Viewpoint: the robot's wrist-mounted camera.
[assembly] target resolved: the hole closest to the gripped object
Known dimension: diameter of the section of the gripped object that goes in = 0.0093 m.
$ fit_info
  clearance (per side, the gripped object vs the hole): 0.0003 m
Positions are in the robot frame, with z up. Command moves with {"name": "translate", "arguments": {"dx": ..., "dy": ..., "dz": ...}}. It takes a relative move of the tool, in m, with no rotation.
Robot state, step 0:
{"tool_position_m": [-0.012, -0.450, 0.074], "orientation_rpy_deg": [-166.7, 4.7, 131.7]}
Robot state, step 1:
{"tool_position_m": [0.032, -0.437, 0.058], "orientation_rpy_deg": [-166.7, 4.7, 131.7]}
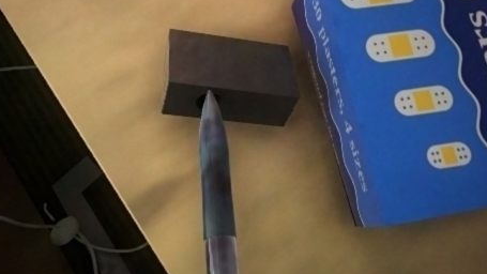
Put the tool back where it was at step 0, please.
{"name": "translate", "arguments": {"dx": -0.044, "dy": -0.013, "dz": 0.016}}
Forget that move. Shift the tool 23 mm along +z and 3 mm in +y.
{"name": "translate", "arguments": {"dx": 0.000, "dy": 0.003, "dz": 0.023}}
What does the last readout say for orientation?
[-166.7, 4.7, 131.7]
